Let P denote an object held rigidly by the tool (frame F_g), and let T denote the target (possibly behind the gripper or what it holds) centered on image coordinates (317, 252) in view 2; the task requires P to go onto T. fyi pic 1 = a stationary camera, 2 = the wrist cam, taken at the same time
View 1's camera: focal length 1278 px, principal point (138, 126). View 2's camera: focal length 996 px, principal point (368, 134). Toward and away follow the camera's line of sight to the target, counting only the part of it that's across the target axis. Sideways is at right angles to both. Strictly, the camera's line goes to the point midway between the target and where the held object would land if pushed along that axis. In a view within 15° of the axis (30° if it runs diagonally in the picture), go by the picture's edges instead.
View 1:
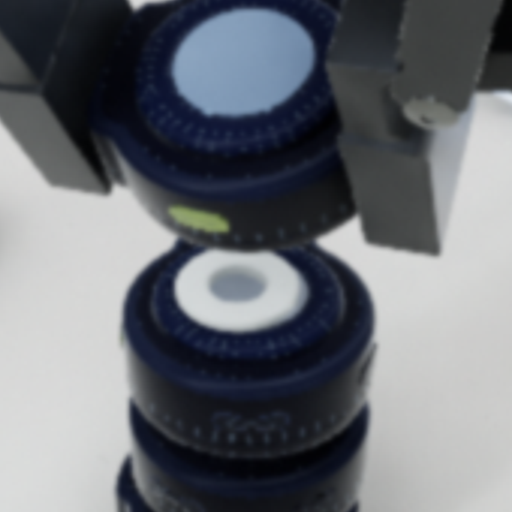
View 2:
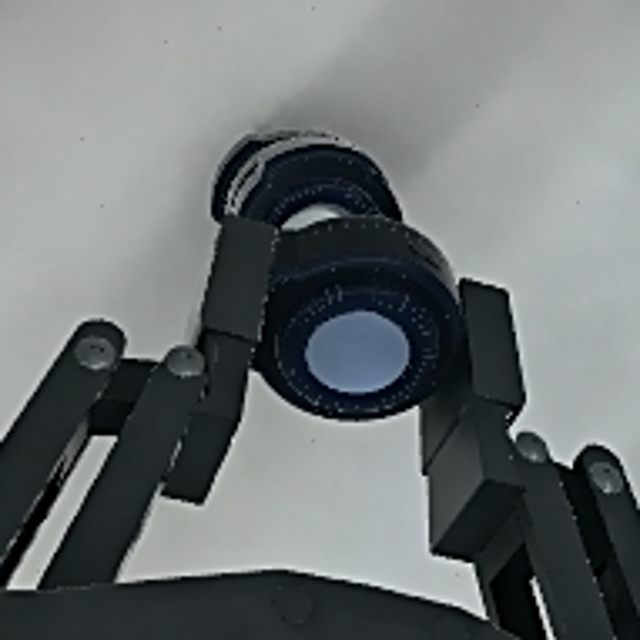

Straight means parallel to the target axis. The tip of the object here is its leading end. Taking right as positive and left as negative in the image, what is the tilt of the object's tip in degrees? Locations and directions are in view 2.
15.9°

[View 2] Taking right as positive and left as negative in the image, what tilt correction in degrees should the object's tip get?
-15.9°

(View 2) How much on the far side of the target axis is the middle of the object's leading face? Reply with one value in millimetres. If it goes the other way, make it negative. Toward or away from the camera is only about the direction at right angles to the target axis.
2.1

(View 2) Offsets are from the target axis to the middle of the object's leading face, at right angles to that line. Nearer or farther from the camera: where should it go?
nearer

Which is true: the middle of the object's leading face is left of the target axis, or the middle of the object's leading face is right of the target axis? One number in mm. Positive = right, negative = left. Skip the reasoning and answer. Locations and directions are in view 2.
1.2

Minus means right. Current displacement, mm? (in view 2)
-1.2 mm

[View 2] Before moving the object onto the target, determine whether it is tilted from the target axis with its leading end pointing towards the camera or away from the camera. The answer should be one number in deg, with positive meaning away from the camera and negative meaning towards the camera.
-14.2

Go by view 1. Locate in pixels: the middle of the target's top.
(237, 281)

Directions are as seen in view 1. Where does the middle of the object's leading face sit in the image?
(252, 136)

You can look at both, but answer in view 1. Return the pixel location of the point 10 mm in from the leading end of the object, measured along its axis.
(236, 73)

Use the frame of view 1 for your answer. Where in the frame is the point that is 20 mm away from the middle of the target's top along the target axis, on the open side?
(234, 132)

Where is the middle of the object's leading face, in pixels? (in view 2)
(349, 296)

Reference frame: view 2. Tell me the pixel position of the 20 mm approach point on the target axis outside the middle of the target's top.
(335, 287)

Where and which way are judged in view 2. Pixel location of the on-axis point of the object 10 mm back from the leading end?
(351, 341)

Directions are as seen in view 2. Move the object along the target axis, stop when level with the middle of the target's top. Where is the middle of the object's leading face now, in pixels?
(329, 259)

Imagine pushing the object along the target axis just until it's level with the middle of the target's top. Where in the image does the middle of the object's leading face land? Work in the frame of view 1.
(254, 289)
